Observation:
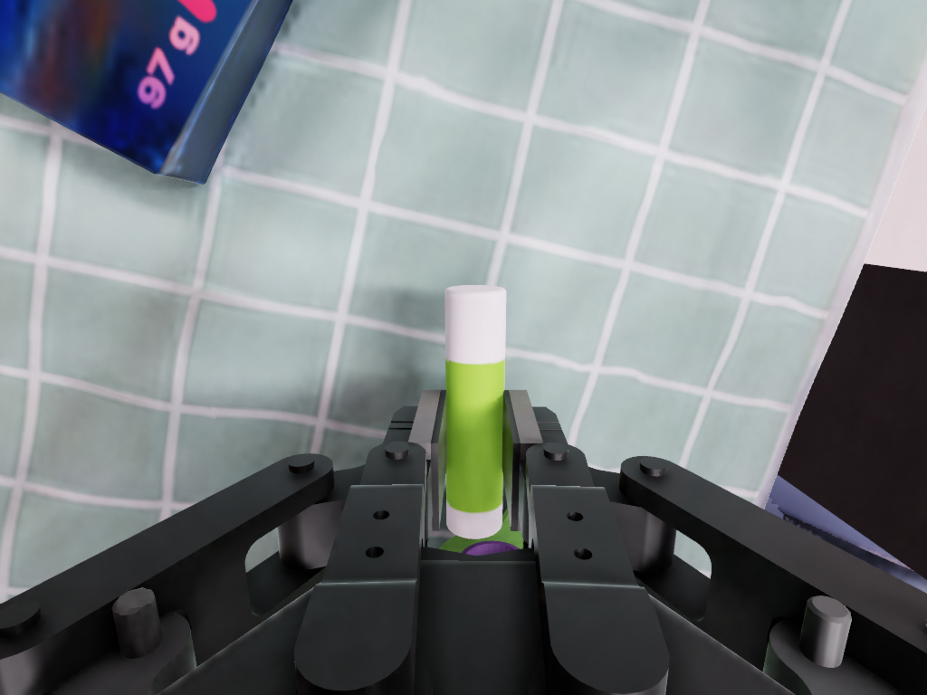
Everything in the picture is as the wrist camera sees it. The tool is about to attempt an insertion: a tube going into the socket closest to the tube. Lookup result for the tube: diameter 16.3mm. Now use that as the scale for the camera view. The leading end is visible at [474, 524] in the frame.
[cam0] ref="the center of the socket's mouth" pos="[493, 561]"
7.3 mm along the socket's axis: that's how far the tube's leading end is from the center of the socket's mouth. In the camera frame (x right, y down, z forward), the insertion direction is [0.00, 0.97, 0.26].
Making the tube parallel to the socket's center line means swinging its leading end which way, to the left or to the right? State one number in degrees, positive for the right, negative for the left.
0
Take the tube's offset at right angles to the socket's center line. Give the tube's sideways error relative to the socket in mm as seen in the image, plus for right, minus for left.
-6 mm
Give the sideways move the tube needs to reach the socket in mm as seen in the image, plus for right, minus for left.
+6 mm
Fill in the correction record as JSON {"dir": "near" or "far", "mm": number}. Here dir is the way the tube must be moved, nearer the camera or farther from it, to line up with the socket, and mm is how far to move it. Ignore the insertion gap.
{"dir": "near", "mm": 7}
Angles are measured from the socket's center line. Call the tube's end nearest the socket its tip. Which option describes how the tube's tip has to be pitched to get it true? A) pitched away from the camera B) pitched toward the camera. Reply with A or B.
A
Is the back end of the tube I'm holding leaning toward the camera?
No.
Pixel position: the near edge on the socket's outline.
[493, 581]
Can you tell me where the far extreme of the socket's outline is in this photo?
[493, 543]
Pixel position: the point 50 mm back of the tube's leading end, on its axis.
[475, 360]
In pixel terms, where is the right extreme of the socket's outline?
[524, 562]
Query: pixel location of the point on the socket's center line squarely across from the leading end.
[494, 539]
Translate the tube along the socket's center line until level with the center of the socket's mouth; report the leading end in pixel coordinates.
[474, 546]
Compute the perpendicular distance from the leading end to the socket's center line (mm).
9 mm
